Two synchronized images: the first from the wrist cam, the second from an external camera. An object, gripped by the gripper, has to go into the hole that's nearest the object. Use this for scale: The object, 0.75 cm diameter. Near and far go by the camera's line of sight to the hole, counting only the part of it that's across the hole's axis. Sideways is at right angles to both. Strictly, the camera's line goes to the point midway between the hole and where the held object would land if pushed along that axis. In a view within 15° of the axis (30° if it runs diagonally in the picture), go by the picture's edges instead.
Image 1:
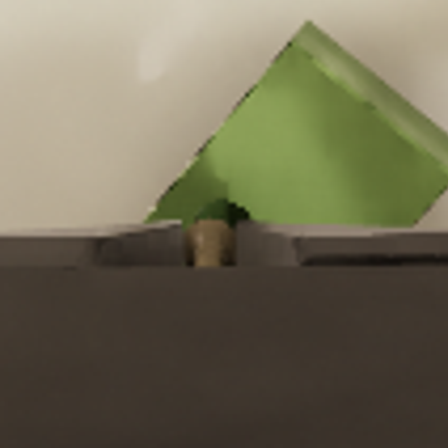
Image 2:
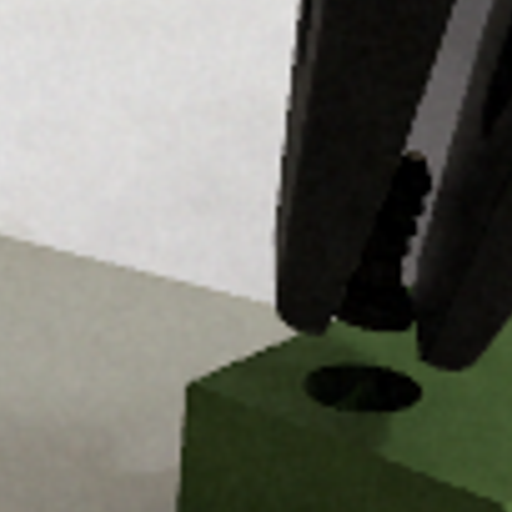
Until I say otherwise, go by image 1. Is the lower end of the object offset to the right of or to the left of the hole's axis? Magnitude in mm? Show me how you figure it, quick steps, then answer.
Leading end at (209, 245), hole at (223, 230)
Gap along the axis ≈ 6.0 mm
Pushed straight in, it lands at (219, 229)
Its miss has a component of 4.5 px to the left
Scale that way ≈ 7.59 px/mm
Offset = 4.5 / 7.59 = 0.6 mm
Final answer: left, 0.6 mm
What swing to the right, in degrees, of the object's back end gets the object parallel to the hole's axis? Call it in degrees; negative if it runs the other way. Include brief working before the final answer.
Leading end at (209, 245)
10 mm back along its center line: (210, 283)
If it were straight, that would be at (191, 276)
The difference has a component of 19.6 px to the right
At about 8.41 px/mm, that's 19.6 / 8.41 = 2.3 mm
Its back end leans asin(2.3 / 10) = 13° that way, so its leading end points to the left
Final answer: -13
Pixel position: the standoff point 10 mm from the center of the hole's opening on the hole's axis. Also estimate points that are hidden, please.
(207, 259)
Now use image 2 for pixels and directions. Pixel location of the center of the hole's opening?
(362, 388)
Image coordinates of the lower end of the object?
(361, 307)
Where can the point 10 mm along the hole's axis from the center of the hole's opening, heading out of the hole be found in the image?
(374, 254)
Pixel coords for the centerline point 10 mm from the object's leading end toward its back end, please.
(406, 181)
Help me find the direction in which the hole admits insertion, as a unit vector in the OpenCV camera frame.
[-0.07, 0.90, 0.43]
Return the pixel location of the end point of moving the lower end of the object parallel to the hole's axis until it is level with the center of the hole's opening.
(354, 386)
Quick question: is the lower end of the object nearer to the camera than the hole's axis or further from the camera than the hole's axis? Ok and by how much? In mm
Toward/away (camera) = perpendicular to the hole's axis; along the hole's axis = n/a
further, 0.2 mm
